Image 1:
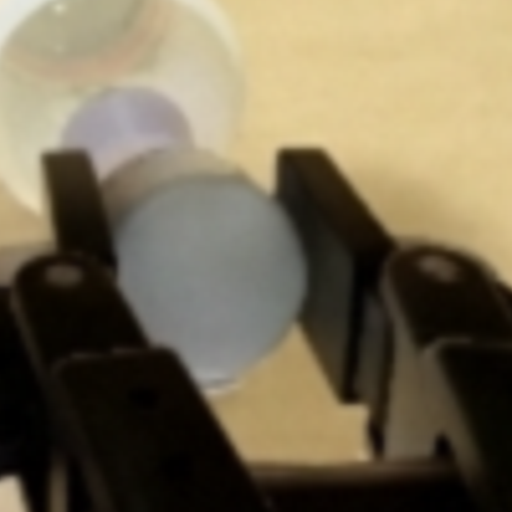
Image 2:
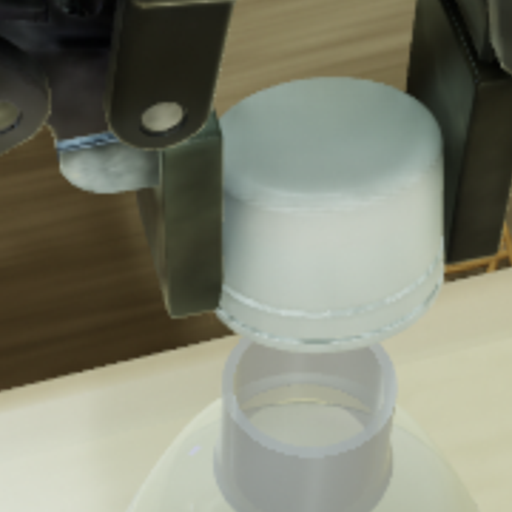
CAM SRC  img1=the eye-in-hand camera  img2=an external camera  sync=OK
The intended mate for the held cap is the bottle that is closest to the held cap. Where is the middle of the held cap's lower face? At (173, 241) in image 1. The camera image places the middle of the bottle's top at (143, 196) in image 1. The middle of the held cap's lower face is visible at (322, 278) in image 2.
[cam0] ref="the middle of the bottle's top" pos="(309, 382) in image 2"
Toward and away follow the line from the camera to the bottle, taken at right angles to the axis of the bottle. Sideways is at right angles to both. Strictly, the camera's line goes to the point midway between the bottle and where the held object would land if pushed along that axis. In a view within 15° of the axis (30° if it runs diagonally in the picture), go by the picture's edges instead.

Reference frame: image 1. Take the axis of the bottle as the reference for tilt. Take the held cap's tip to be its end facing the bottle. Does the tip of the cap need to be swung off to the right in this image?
Yes.

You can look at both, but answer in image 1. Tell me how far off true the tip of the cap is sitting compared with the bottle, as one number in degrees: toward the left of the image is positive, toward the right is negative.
5°

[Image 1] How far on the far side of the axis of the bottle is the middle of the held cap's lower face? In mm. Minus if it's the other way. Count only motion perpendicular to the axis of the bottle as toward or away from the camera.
-0.7

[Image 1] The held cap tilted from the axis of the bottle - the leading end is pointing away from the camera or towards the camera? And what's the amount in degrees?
13° away

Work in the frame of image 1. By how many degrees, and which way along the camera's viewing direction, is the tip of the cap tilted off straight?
13° away from the camera
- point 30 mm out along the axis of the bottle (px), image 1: (170, 271)
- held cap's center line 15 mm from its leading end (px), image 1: (191, 260)
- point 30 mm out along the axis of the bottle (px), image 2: (313, 253)
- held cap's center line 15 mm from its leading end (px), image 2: (318, 187)
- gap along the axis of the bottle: 22.2 mm
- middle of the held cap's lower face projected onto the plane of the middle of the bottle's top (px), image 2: (319, 372)
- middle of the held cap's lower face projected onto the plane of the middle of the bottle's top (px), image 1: (153, 188)
